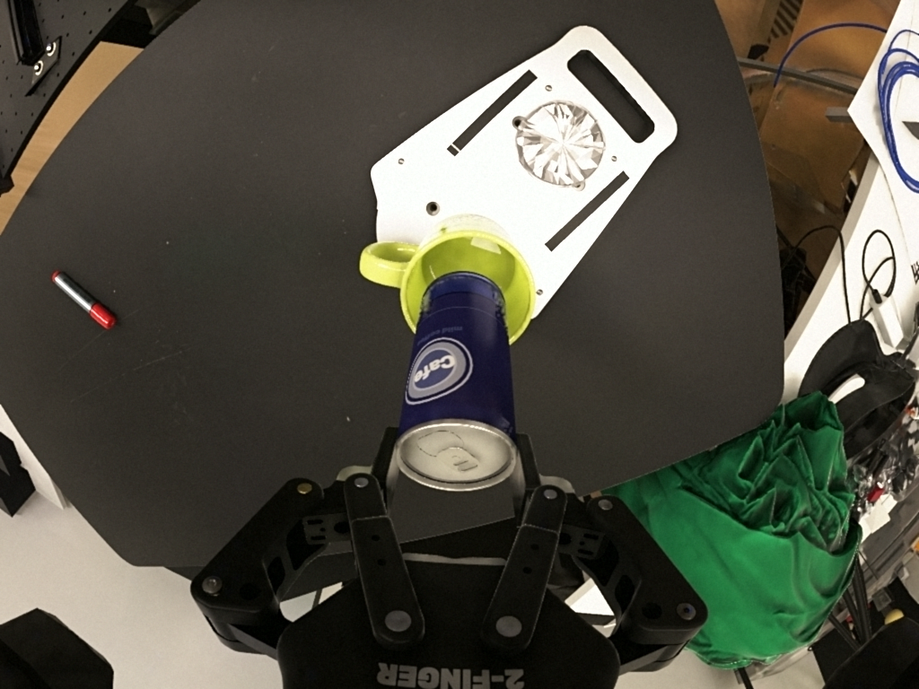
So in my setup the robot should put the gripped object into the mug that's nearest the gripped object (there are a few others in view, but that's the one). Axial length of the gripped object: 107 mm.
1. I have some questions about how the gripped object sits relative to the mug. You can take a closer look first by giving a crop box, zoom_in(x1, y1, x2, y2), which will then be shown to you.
zoom_in(280, 150, 630, 500)
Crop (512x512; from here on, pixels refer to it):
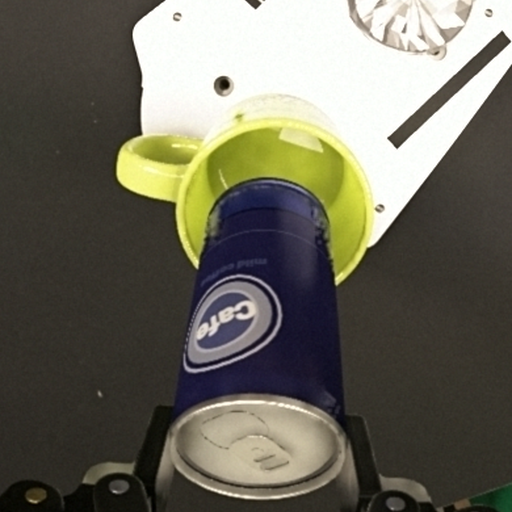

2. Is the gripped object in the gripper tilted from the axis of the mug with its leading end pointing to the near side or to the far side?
Near side

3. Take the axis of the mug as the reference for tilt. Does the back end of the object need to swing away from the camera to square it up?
No
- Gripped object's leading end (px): (268, 229)
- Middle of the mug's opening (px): (275, 217)
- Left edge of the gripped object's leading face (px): (206, 228)
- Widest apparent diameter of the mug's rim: 184 px
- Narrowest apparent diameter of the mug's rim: 172 px
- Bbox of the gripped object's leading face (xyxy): [207, 176, 330, 276]
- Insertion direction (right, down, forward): [0.02, -0.43, 0.90]
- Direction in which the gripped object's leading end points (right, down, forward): [0.04, -0.66, 0.75]
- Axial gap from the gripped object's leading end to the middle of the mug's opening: 0.014 m
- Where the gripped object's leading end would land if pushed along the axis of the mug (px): (268, 217)
